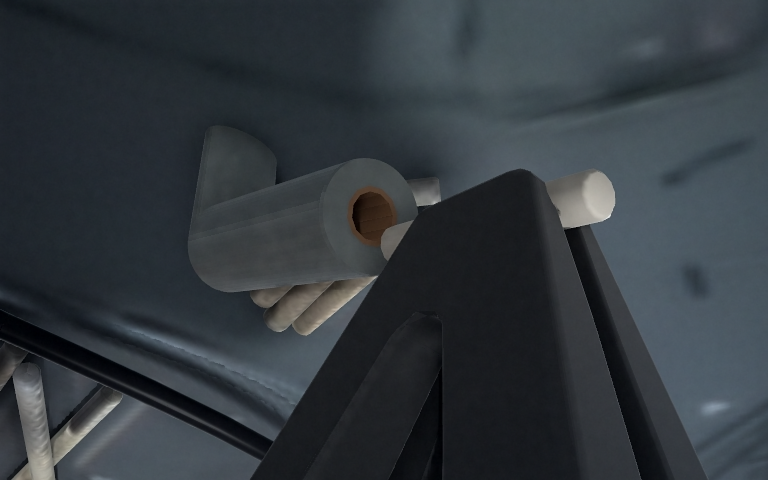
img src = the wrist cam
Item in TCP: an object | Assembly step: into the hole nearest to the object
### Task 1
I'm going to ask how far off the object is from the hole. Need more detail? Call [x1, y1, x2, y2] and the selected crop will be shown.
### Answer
[250, 40, 640, 430]
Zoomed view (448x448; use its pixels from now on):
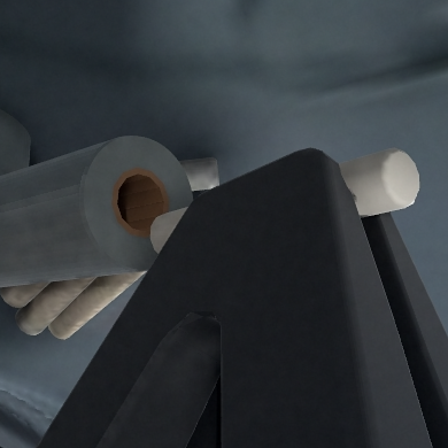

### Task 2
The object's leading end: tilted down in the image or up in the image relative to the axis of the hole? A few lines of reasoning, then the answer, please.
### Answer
Leading end at (165, 237)
20 mm back along its center line: (321, 197)
If it were straight, that would be at (316, 213)
The difference has a component of 14.8 px up in the image
At about 12.51 px/mm, that's 14.8 / 12.51 = 1.2 mm
Its rear end leans asin(1.2 / 20) = 3° that way, so its leading end points down in the image
Answer: Down

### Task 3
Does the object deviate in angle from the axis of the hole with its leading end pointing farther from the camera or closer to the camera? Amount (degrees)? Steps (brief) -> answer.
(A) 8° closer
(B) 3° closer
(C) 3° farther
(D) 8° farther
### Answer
Leading end at (165, 237)
20 mm back along its center line: (321, 197)
If it were straight, that would be at (316, 213)
The difference has a component of 9.0 px farther from the camera
At about 8.65 px/mm, that's 9.0 / 8.65 = 1.0 mm
Its rear end leans asin(1.0 / 20) = 3° that way, so its leading end points closer to the camera
Answer: B

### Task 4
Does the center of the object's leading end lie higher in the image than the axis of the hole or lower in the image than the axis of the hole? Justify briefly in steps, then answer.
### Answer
Leading end at (165, 237), hole at (141, 202)
Gap along the axis ≈ 2.9 mm
Pushed straight in, it lands at (148, 240)
Its miss has a component of 38.4 px down in the image
Scale that way ≈ 10.03 px/mm
Offset = 38.4 / 10.03 = 3.8 mm
Answer: Lower

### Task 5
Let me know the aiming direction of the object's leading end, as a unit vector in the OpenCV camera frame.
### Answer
[-0.62, 0.17, 0.77]
